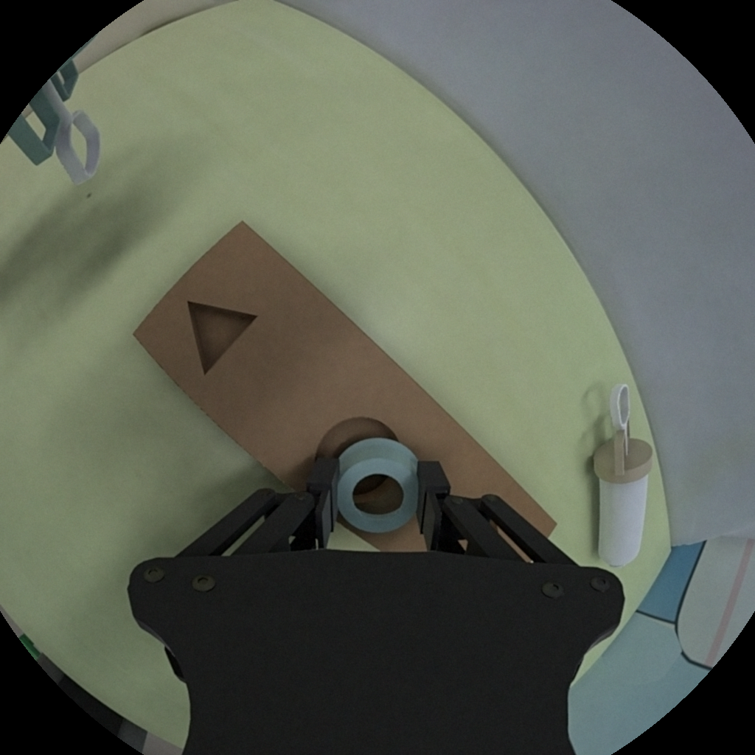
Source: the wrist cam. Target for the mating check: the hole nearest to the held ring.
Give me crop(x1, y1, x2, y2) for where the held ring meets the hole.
crop(290, 350, 520, 580)
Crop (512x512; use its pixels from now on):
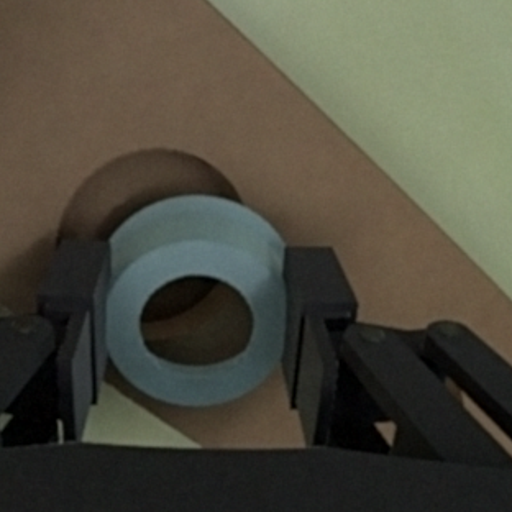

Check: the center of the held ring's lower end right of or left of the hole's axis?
right

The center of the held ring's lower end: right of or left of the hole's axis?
right

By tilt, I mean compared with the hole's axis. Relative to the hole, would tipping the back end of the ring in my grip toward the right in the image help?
Yes

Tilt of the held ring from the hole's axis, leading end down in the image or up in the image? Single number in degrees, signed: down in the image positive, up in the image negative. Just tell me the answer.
-4

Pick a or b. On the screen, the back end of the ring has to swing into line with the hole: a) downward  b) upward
b

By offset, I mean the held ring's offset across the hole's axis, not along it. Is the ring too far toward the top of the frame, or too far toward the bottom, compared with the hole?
Too far toward the bottom

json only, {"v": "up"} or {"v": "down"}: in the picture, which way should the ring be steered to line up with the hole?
{"v": "up"}

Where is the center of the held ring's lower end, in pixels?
[195, 291]

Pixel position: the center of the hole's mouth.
[156, 247]

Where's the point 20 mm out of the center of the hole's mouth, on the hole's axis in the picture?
[183, 276]

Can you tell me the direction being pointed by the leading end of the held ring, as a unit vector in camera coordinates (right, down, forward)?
[-0.01, -0.04, 1.00]

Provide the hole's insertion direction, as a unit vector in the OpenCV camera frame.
[-0.26, 0.03, 0.96]

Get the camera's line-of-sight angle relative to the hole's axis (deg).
18°

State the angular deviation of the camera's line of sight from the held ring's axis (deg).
22°

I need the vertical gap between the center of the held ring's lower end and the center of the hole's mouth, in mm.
6.4 mm

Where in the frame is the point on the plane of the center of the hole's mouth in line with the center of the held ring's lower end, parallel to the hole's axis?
[186, 281]
